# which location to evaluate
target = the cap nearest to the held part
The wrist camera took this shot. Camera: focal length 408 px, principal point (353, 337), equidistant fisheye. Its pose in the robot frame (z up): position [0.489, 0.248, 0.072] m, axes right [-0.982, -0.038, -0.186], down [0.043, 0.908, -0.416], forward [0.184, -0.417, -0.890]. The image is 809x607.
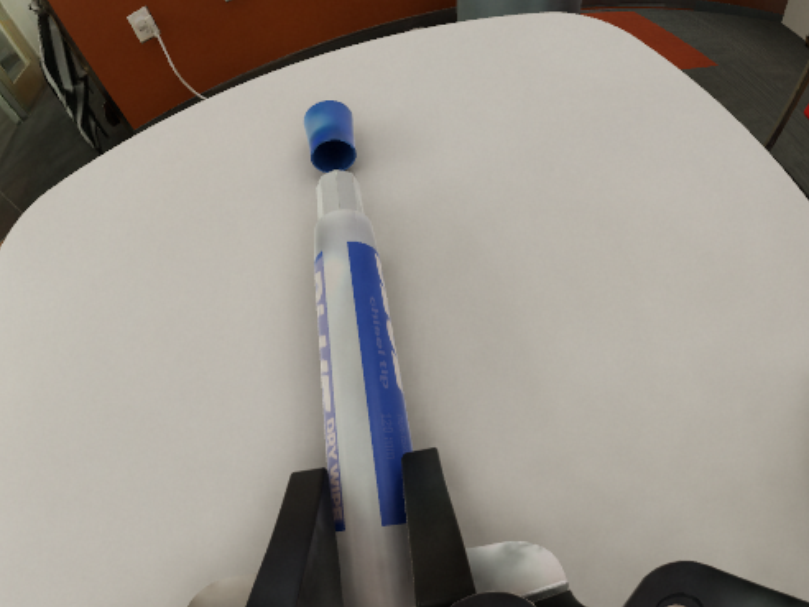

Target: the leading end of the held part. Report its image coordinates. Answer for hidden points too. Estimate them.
(337, 185)

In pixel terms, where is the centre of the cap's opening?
(333, 156)

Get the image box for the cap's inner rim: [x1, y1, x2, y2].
[312, 140, 354, 171]

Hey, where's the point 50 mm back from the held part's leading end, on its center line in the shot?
(354, 328)

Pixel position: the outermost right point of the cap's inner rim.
(354, 153)

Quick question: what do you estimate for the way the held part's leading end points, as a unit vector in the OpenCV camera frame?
[-0.10, -0.88, 0.47]

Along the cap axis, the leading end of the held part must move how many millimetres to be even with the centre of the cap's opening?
19.8 mm

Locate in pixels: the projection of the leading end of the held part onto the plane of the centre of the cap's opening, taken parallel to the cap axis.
(332, 147)

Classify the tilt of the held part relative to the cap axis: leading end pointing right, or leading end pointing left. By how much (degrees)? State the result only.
right, 1°

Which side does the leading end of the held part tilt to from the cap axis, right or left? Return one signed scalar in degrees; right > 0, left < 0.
1

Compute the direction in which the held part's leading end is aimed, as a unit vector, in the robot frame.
[0.15, -0.99, -0.04]

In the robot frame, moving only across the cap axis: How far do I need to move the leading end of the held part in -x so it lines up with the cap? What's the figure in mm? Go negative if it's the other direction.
-0.4

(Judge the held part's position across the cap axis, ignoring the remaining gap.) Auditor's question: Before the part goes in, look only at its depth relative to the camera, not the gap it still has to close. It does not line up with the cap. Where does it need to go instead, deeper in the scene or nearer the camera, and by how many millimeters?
Deeper in the scene, 4.0 mm

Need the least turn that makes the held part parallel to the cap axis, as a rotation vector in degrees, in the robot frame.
[-2, 0, 1]

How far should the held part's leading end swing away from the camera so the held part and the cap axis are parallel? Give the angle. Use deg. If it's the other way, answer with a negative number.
-2

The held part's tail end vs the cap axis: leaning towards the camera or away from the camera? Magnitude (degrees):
towards, 2°

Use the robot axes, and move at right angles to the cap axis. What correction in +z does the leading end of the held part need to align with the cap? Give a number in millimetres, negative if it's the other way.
-4.0

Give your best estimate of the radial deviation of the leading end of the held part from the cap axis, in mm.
4.0 mm
